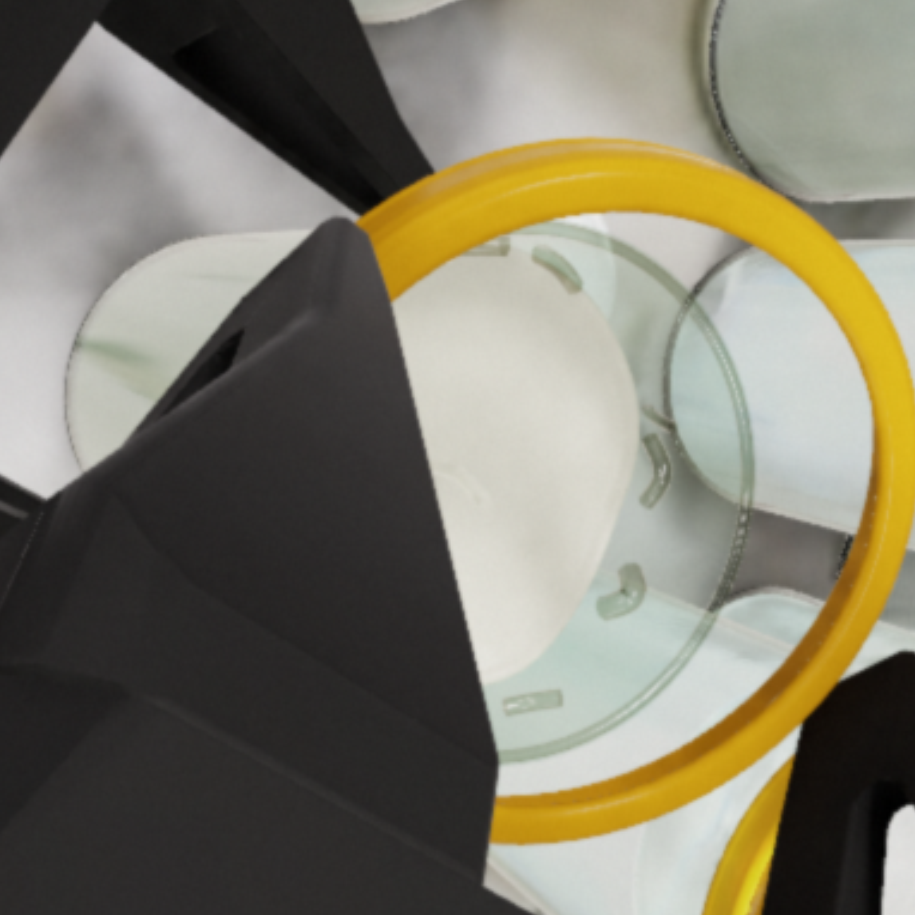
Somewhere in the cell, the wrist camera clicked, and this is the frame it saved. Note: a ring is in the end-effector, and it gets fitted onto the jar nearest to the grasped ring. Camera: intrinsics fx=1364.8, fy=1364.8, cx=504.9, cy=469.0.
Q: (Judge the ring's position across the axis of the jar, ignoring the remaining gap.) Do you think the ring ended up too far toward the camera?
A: Yes

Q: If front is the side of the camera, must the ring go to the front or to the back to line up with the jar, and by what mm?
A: To the back, 10 mm.

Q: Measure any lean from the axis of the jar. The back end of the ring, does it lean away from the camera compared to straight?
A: No

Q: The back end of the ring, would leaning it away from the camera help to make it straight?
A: Yes

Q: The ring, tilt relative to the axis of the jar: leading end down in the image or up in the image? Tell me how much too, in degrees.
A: Up, 15°
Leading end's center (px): (567, 502)
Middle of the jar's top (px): (531, 499)
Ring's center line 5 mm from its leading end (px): (583, 520)
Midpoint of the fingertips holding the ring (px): (617, 497)
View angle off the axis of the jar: 29°
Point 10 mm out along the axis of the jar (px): (570, 512)

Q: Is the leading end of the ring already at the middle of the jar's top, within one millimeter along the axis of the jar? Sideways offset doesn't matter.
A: No
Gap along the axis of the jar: 26 mm
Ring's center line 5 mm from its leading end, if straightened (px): (590, 509)
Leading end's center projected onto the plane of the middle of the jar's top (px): (466, 469)
